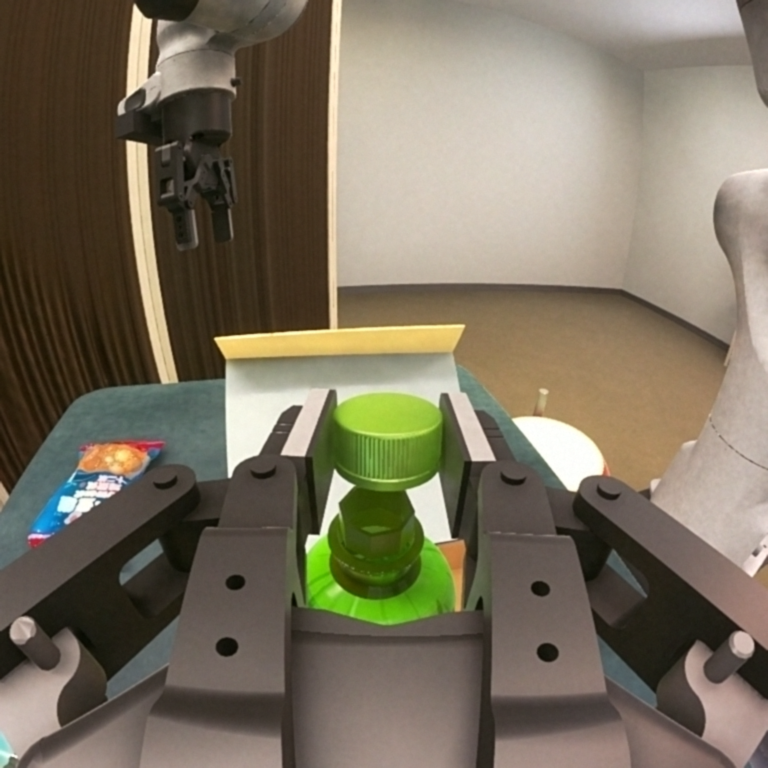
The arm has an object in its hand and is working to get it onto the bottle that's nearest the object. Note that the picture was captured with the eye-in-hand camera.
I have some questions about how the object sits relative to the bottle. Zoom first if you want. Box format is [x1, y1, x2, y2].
[230, 310, 480, 560]
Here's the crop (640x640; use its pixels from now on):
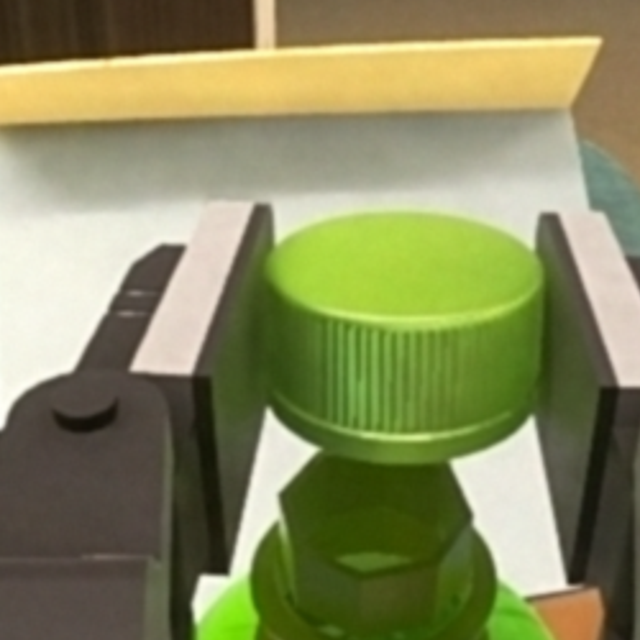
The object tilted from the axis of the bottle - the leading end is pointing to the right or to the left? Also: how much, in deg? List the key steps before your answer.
Leading end at (401, 387)
10 mm back along its center line: (403, 306)
If it were straight, that would be at (404, 315)
The difference has a component of 1.0 px to the left
At about 9.45 px/mm, that's 1.0 / 9.45 = 0.1 mm
Its top leans asin(0.1 / 10) = 1° that way, so its leading end points to the right
Final answer: 1° right
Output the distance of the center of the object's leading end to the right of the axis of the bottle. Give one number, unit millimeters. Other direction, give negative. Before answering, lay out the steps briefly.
Leading end at (401, 387), bottle at (375, 505)
Gap along the axis ≈ 21.2 mm
Pushed straight on, it lands at (396, 515)
Its miss has a component of 21.0 px to the right
Scale that way ≈ 8.01 px/mm
Offset = 21.0 / 8.01 = 2.6 mm
Final answer: +2.6
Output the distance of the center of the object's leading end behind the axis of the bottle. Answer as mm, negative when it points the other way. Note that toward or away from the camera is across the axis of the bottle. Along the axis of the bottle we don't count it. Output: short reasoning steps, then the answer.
Leading end at (401, 387), bottle at (375, 505)
Gap along the axis ≈ 21.2 mm
Pushed straight on, it lands at (396, 515)
Its miss has a component of 9.1 px toward the viewer
Scale that way ≈ 5.82 px/mm
Offset = 9.1 / 5.82 = 1.6 mm
Final answer: -1.6
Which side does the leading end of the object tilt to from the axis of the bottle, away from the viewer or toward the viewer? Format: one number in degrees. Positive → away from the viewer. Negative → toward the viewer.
-10
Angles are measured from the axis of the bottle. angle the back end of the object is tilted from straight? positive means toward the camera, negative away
-10°
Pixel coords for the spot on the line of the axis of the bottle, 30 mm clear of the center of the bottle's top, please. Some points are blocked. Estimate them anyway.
(379, 314)
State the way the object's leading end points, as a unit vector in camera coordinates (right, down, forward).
[-0.02, 0.94, 0.33]
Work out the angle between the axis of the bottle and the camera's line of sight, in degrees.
43
